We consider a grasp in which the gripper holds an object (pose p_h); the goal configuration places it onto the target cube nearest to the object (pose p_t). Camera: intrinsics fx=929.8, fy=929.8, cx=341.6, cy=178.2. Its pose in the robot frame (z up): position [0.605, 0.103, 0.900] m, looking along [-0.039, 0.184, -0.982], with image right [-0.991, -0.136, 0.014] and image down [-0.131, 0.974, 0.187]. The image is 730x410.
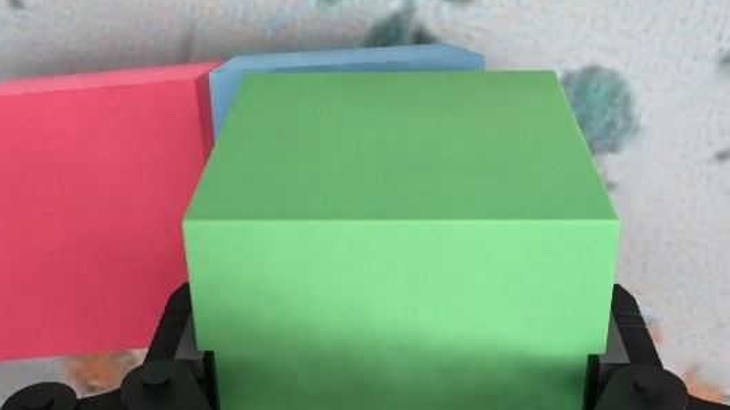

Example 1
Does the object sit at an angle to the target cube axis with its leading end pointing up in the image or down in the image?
up
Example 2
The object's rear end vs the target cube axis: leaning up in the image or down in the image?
down
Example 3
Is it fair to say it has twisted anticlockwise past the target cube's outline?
No
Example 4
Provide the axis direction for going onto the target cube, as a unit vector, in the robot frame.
[0.00, 0.00, -1.00]
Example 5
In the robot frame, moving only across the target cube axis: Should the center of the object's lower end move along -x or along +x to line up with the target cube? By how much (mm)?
+x, 10 mm
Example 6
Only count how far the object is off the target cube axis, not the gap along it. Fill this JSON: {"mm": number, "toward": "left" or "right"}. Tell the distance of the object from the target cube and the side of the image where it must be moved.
{"mm": 10, "toward": "left"}
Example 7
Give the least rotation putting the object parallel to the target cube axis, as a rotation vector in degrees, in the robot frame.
[16, -2, 0]
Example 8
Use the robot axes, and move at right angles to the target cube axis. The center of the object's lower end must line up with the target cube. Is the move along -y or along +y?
+y
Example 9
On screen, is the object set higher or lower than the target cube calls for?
higher
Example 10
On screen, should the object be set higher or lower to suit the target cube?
lower
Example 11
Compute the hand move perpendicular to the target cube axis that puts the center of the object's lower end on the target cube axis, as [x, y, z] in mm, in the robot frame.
[10.3, 2.2, 0.0]
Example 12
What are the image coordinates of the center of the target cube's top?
x=354, y=197
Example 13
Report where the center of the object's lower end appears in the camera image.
x=398, y=205
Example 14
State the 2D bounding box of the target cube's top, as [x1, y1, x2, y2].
[206, 53, 494, 334]
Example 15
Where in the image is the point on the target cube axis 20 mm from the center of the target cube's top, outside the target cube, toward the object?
x=356, y=215
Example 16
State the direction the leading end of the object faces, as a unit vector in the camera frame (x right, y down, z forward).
[0.05, -0.45, 0.89]
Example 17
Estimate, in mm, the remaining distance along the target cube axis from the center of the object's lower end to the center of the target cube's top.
Hard to tell from nearly end-on: probably 0 to 20 mm. A look from the side would settle it.
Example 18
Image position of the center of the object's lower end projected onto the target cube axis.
x=355, y=209
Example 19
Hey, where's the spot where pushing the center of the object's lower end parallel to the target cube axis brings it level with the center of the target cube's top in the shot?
x=394, y=194
